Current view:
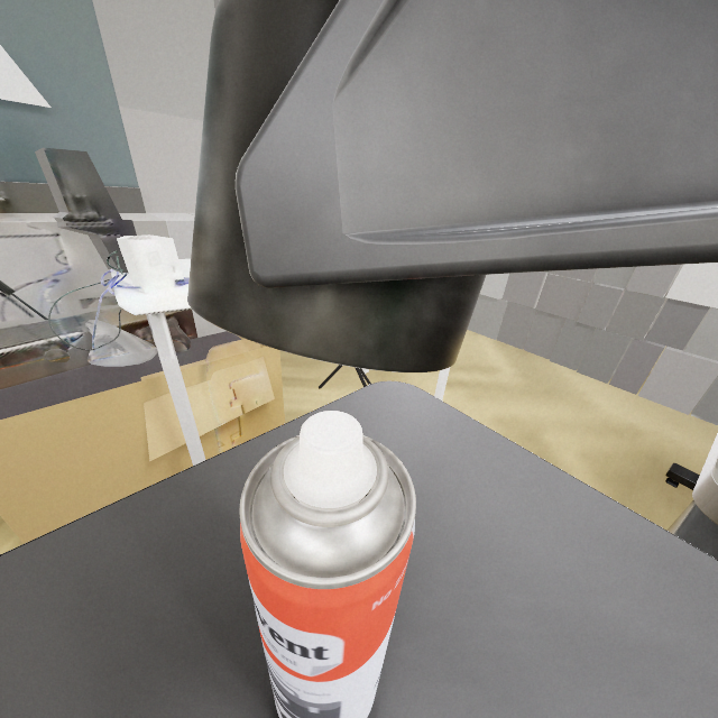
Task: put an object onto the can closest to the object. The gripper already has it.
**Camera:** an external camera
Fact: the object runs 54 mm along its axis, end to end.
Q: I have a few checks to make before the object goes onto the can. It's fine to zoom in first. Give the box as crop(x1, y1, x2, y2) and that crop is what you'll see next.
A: crop(140, 220, 510, 590)
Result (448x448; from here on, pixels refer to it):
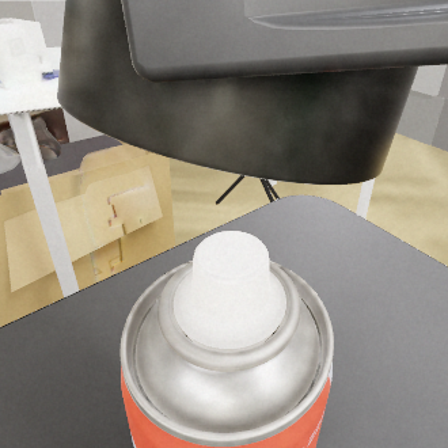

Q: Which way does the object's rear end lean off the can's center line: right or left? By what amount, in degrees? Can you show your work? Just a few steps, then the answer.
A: Lower end at [230, 122]
10 mm back along its center line: [243, 64]
If it were straight, that would be at [231, 64]
The difference has a component of 12.3 px right
At about 6.24 px/mm, that's 12.3 / 6.24 = 2.0 mm
Its rear end leans asin(2.0 / 10) = 12° that way, so its lower end points left
Final answer: Right, 12°

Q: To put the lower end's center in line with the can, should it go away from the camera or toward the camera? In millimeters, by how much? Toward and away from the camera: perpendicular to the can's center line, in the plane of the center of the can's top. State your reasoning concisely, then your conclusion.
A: Lower end at [230, 122], can at [232, 252]
Gap along the axis ≈ 30.2 mm
Pushed straight on, it lands at [228, 256]
Its miss has a component of 4.4 px toward the camera
Scale that way ≈ 3.25 px/mm
Offset = 4.4 / 3.25 = 1.4 mm
Final answer: Away, 1.4 mm

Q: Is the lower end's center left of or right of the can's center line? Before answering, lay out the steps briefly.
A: Lower end at [230, 122], can at [232, 252]
Gap along the axis ≈ 30.2 mm
Pushed straight on, it lands at [228, 256]
Its miss has a component of 3.7 px left
Scale that way ≈ 4.73 px/mm
Offset = 3.7 / 4.73 = 0.8 mm
Final answer: Left

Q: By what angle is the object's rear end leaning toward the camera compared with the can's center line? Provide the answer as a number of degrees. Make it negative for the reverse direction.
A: -10

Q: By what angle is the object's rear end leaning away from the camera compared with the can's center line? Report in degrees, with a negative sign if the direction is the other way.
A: 10

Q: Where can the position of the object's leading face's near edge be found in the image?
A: [236, 175]
